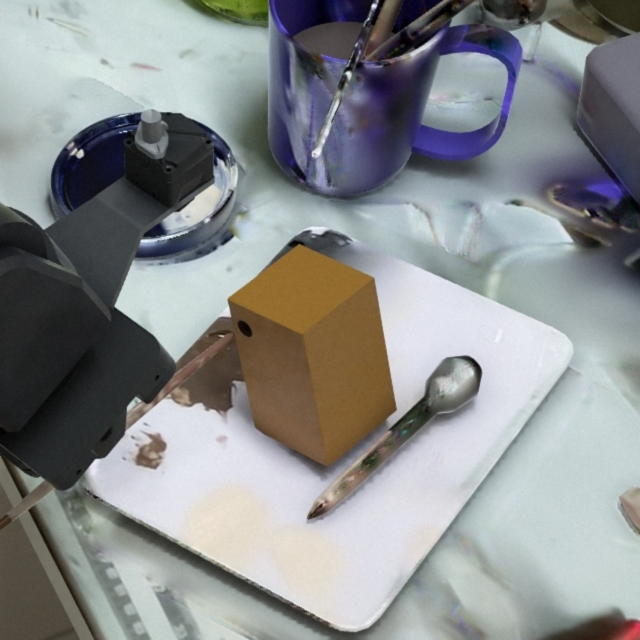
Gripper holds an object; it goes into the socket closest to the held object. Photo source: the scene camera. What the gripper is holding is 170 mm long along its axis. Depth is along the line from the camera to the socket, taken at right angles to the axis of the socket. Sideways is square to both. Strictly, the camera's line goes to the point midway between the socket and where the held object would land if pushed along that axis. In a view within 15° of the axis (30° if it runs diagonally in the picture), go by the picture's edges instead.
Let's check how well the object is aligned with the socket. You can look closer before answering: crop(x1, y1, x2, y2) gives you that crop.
crop(160, 290, 260, 390)
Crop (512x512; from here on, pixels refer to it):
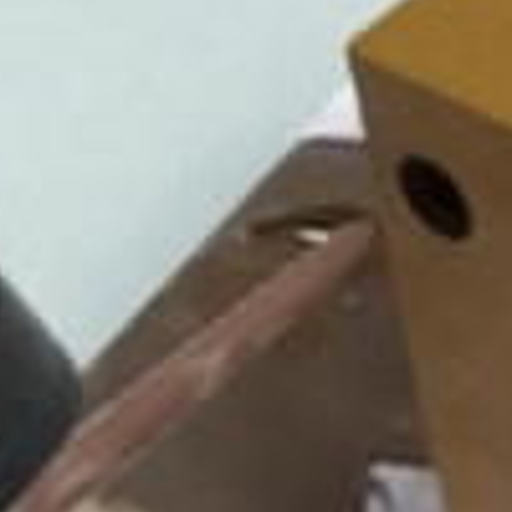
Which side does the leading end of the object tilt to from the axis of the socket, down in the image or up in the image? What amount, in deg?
2° up
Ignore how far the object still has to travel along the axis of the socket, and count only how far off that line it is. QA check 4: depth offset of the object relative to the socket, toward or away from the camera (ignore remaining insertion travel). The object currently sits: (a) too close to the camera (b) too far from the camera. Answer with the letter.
b
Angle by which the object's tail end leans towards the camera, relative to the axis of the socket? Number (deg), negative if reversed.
-3
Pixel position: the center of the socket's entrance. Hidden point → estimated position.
(434, 198)
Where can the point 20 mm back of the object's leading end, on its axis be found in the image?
(199, 367)
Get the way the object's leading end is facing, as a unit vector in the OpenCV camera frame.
[0.68, -0.57, 0.47]
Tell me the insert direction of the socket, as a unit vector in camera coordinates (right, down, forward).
[0.68, -0.53, 0.51]
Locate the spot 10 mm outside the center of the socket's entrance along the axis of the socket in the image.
(349, 263)
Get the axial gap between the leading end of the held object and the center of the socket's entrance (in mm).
3.7
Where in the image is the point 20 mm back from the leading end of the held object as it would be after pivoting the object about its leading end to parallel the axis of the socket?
(199, 358)
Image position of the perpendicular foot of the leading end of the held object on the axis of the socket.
(402, 222)
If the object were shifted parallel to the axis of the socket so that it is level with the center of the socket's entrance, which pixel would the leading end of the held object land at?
(401, 203)
